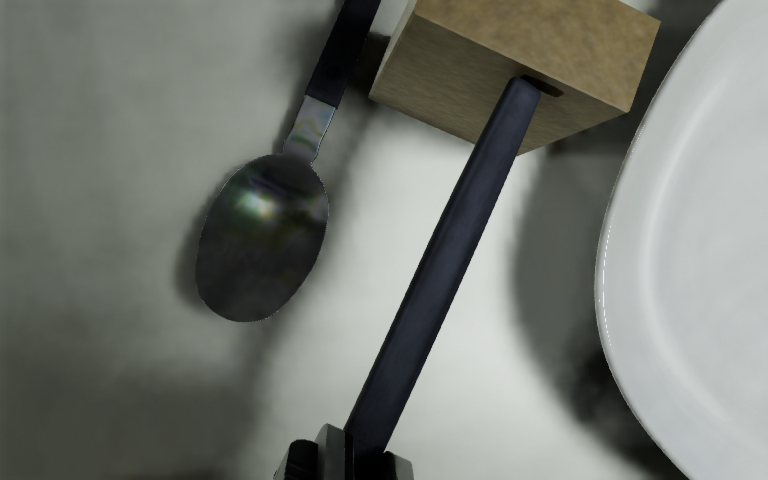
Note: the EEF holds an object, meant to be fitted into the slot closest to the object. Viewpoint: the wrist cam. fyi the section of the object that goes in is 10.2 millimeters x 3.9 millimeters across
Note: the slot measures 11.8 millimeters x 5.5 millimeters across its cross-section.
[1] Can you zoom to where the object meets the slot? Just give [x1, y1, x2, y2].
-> [430, 10, 640, 220]
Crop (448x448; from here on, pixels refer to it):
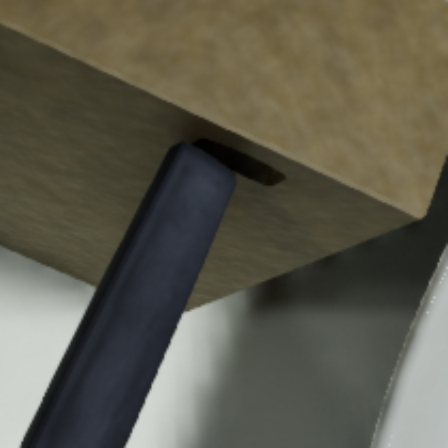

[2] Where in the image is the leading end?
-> (208, 156)

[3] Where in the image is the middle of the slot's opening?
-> (237, 162)

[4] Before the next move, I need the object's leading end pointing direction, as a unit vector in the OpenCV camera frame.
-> [0.42, -0.90, 0.06]

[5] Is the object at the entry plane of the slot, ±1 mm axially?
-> Yes

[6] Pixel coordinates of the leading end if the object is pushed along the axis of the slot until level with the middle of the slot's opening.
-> (209, 152)

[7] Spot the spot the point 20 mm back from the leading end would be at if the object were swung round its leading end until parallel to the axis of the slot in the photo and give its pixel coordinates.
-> (151, 309)

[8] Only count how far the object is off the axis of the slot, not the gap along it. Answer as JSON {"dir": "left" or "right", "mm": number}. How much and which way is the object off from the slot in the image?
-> {"dir": "left", "mm": 3.5}

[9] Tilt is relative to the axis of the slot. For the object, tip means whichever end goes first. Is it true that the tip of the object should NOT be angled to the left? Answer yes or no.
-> no

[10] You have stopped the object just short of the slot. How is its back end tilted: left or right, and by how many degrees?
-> Left, 4°

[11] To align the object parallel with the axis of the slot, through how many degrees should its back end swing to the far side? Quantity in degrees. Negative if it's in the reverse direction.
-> 0

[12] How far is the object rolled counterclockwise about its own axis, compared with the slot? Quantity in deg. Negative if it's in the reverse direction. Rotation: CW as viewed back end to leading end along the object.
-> -10
